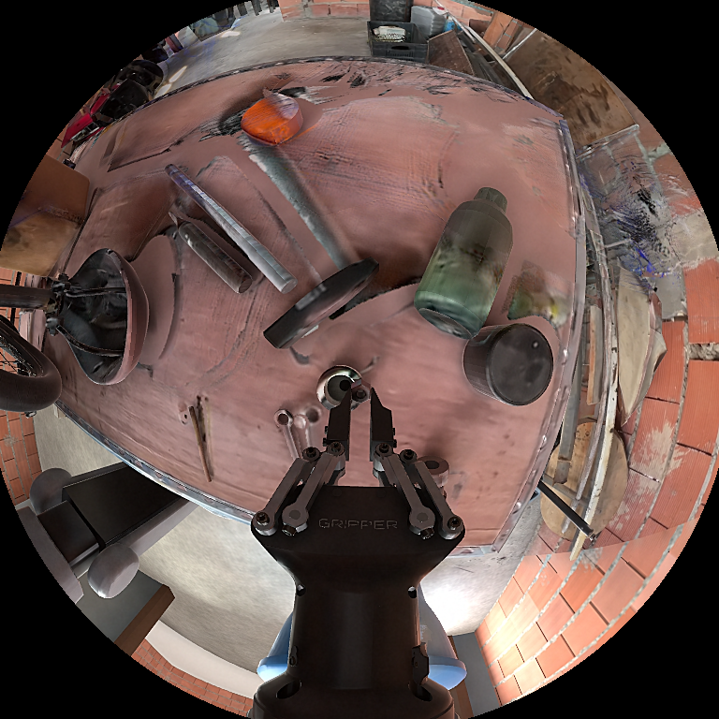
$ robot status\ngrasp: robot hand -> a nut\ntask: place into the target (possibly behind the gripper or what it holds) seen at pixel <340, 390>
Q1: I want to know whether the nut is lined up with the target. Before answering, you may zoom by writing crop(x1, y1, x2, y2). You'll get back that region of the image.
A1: crop(310, 320, 420, 430)
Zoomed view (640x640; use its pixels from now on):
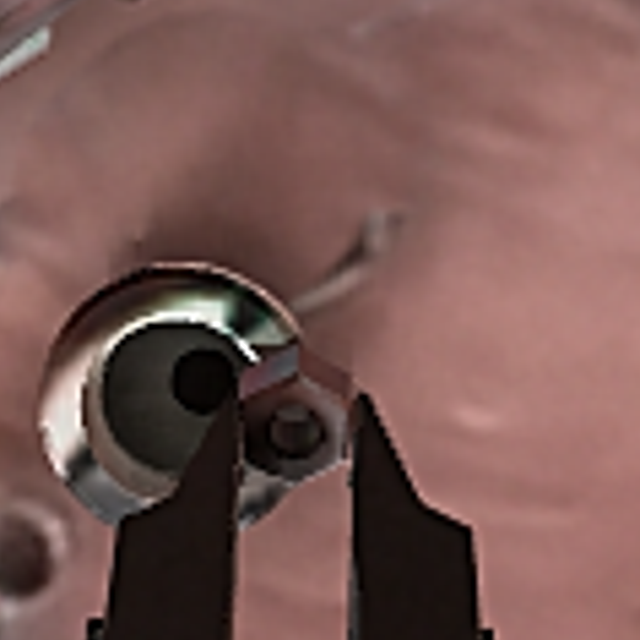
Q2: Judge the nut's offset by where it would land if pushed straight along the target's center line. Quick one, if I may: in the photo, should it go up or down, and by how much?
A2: Down, 2.5 mm
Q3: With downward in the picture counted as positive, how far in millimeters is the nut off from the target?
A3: -2.5 mm
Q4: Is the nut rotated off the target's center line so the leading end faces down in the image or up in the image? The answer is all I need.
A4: up
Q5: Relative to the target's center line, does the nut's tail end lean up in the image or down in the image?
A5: down
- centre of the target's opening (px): x=176, y=409
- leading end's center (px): x=295, y=398
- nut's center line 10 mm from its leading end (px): x=294, y=433
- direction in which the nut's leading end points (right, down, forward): [0.01, -0.33, 0.94]
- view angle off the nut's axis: 26 degrees
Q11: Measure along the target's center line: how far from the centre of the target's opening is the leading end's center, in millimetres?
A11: Hard to tell when looking along the axis: roughly 0 to 12 mm. A look from the side would help.
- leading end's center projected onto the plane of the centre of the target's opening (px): x=296, y=392
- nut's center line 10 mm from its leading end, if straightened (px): x=293, y=411
